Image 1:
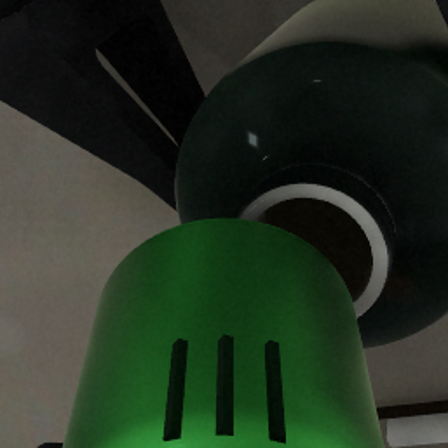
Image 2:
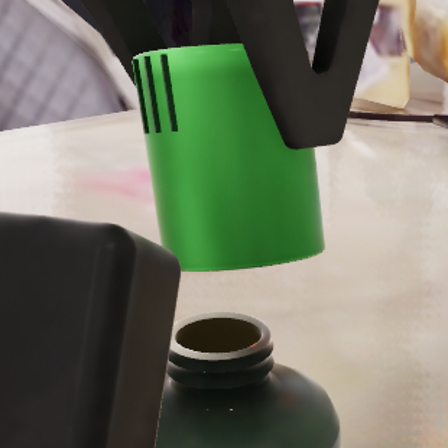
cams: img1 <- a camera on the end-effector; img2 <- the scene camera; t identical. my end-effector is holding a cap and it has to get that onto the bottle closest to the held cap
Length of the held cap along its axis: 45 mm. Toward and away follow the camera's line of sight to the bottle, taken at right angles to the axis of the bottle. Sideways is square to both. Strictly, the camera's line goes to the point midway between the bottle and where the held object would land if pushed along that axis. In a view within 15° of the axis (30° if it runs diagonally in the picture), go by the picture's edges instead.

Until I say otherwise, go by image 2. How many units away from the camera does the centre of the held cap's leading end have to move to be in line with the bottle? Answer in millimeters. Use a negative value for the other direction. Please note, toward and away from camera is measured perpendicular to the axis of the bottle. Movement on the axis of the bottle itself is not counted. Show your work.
Image 2: leading end at (246, 257), bottle at (218, 332)
Image 1: leading end at (225, 332), bottle at (306, 260)
Let g be the gap along the axis, d the offset away from image 2's camera, and s the offset to the right in image 2
s ≈ 7.1 mm
In image 2 it looks 17.0 mm out along the axis: 0.9 g + 0.44 d - 0.01 s = 17.0
In image 1 it looks -6.5 mm across the axis (right is positive): 0.93 d - 0.37 s = -6.5
Solving: g = 21.0 mm, d = -4.2 mm
So: 4.2
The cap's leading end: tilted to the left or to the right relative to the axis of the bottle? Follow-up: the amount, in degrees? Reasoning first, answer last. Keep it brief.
Leading end at (246, 257)
30 mm back along its center line: (228, 123)
If it were straight, that would be at (242, 127)
The difference has a component of 12.9 px to the left
At about 4.69 px/mm, that's 12.9 / 4.69 = 2.8 mm
Its back end leans asin(2.8 / 30) = 5° that way, so its leading end points to the right
So: 5 deg right
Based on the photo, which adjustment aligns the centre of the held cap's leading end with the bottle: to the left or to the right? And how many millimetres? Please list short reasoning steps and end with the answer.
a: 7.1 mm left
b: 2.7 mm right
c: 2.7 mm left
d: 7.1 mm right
Leading end at (246, 257), bottle at (218, 332)
Gap along the axis ≈ 21.1 mm
Pushed straight on, it lands at (248, 338)
Its miss has a component of 30.0 px to the right
Scale that way ≈ 4.22 px/mm
Offset = 30.0 / 4.22 = 7.1 mm
So: a
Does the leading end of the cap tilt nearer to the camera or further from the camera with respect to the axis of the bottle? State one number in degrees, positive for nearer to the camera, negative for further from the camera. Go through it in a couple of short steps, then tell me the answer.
If it were straight, the cap would be seen about 68° from end-on
It's seen about 82° from end-on
Its back end leans 82 - 68 = 14° further from the camera, so its leading end points nearer to the camera
So: 14
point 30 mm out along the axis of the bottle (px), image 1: (267, 353)
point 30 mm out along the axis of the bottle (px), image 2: (212, 214)
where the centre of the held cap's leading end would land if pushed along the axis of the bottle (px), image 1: (258, 271)
